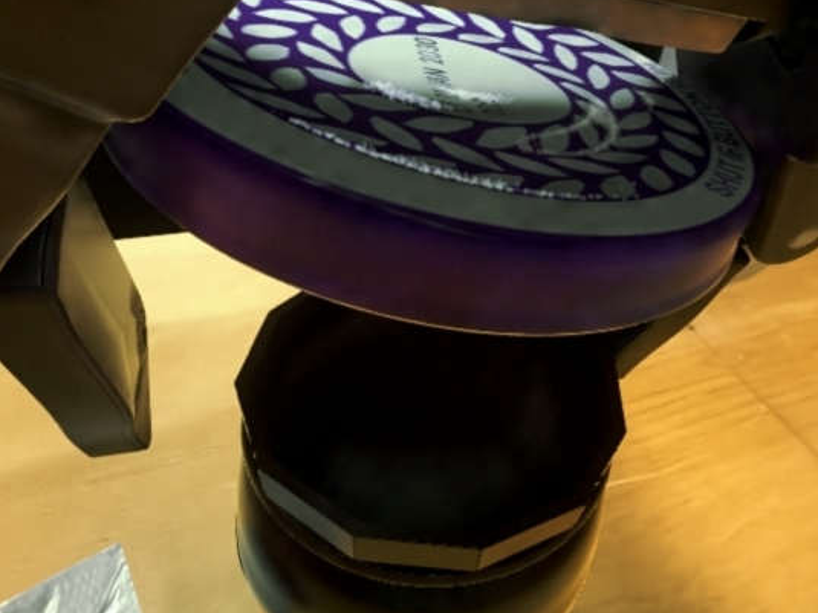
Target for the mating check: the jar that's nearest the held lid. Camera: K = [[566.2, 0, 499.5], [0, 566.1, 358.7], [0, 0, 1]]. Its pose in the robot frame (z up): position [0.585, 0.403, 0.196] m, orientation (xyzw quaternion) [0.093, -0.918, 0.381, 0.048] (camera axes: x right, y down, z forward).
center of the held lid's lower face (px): [452, 133]
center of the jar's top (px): [440, 369]
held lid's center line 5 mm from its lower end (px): [461, 88]
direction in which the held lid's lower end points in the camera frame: [-0.24, 0.69, 0.68]
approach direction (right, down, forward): [-0.16, 0.69, 0.70]
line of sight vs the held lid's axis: 66.9 degrees
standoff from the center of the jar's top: 0.0375 m
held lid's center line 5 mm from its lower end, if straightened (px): [457, 88]
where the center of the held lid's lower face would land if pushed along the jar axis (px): [429, 361]

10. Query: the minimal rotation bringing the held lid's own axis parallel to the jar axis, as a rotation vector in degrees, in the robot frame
[-2, 5, 0]

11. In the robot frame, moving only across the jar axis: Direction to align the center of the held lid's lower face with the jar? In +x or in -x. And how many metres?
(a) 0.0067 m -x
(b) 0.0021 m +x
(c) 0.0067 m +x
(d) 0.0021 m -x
d

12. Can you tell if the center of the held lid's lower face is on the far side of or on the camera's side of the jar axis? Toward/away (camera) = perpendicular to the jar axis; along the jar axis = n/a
far side

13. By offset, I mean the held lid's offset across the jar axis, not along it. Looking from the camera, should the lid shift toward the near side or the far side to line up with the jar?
Near side

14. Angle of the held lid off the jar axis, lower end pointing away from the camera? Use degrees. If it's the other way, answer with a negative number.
-1.1

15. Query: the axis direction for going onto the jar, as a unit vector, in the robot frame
[0.00, 0.00, -1.00]

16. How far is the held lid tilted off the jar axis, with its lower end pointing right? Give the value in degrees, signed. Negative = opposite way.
-4.8

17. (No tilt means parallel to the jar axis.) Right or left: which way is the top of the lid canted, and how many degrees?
Right, 4.8 degrees
